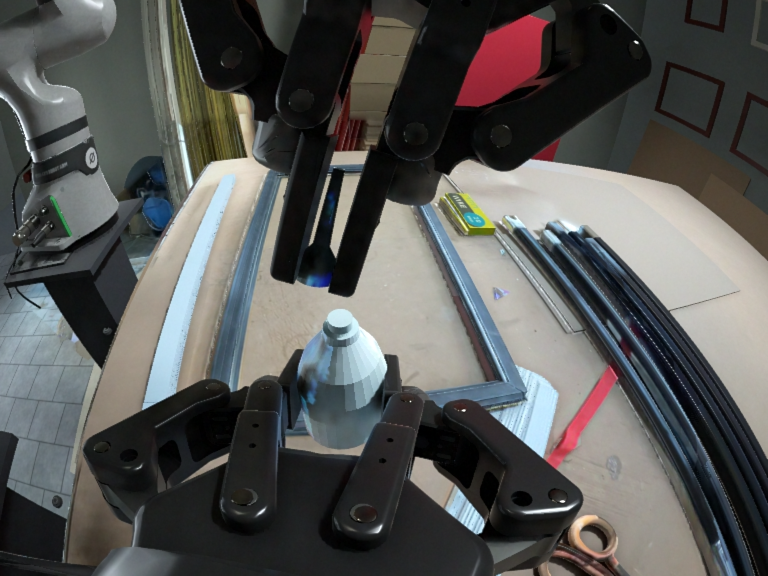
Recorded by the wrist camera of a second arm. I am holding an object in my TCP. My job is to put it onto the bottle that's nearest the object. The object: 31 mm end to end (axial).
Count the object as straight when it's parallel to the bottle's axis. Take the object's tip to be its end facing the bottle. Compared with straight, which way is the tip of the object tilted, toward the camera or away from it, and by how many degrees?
Toward the camera, 11°

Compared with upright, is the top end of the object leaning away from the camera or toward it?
away

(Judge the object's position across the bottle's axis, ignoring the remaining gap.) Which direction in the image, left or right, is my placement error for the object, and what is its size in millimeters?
Left, 7.1 mm

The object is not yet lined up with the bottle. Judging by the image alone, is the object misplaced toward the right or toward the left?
Toward the left

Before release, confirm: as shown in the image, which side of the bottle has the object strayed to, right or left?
Left

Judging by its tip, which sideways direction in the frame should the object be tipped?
Right

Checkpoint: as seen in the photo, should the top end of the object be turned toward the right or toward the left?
left

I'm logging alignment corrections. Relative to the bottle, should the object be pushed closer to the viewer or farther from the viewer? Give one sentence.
It should be pushed farther from the viewer.
